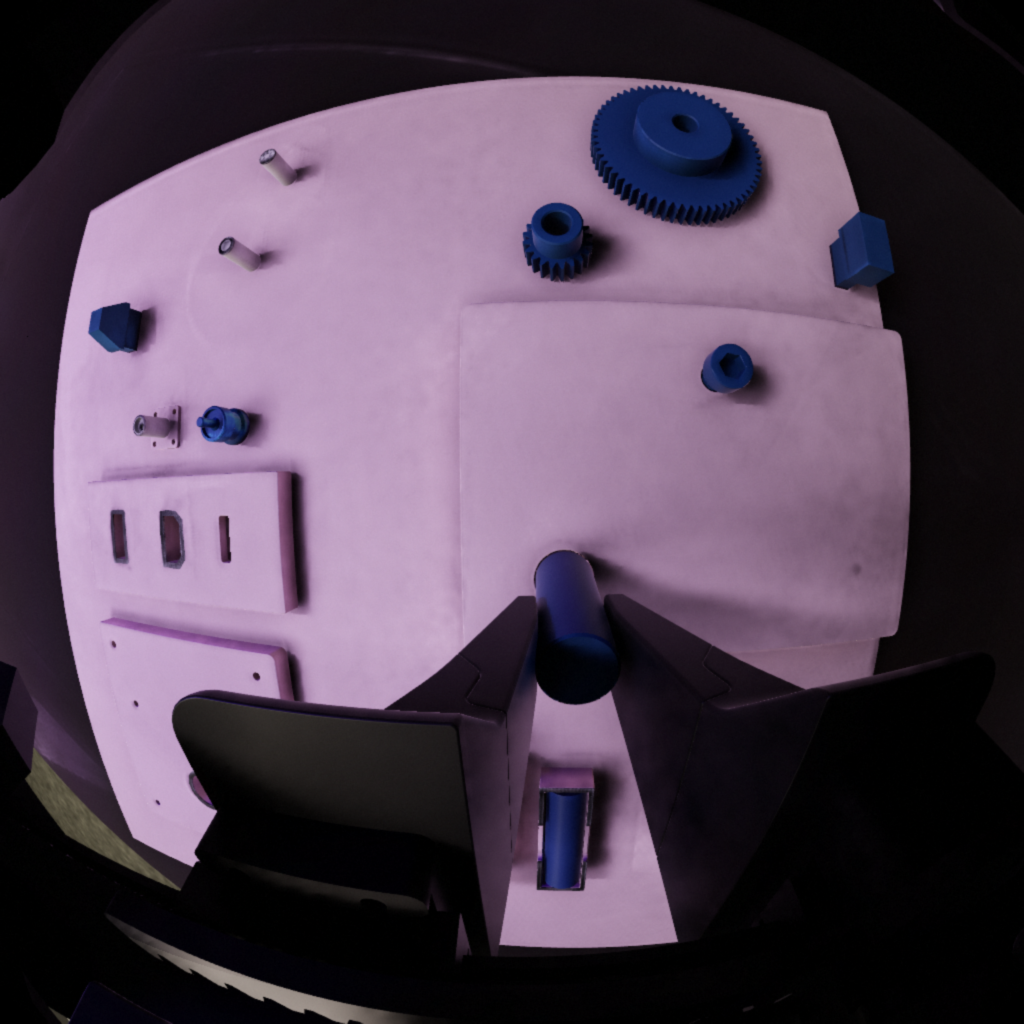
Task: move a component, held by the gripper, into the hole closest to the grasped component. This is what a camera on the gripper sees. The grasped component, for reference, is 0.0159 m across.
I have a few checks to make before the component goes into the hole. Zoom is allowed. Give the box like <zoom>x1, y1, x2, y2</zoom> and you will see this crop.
<zoom>420, 490, 610, 680</zoom>
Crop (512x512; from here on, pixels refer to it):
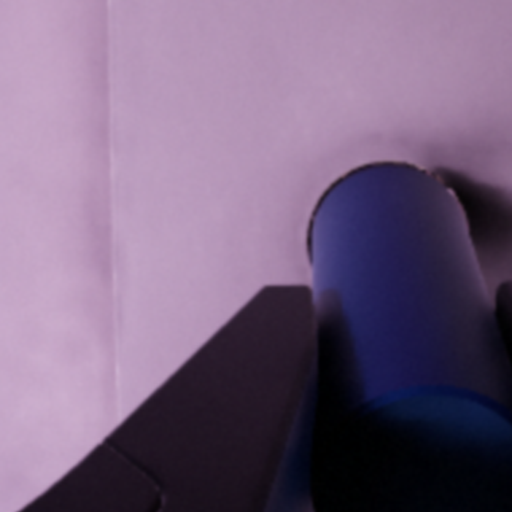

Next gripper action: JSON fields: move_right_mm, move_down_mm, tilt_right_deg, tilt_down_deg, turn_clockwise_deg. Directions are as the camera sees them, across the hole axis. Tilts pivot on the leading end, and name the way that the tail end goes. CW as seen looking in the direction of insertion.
{"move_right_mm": 0.1, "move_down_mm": 1.6, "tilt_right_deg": -3, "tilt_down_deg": -9, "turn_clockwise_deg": 0}

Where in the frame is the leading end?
(388, 235)

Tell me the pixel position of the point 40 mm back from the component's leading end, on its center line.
(417, 423)

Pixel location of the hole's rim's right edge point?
(469, 242)

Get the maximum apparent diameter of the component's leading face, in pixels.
154 px

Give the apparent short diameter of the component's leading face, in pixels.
142 px

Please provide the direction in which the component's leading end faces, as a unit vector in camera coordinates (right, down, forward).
[0.05, -0.22, 0.97]

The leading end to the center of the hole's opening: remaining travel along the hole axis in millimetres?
Unclear from nearly end-on: about 0 to 14 mm. A side view would help.

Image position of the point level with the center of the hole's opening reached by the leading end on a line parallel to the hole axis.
(388, 227)
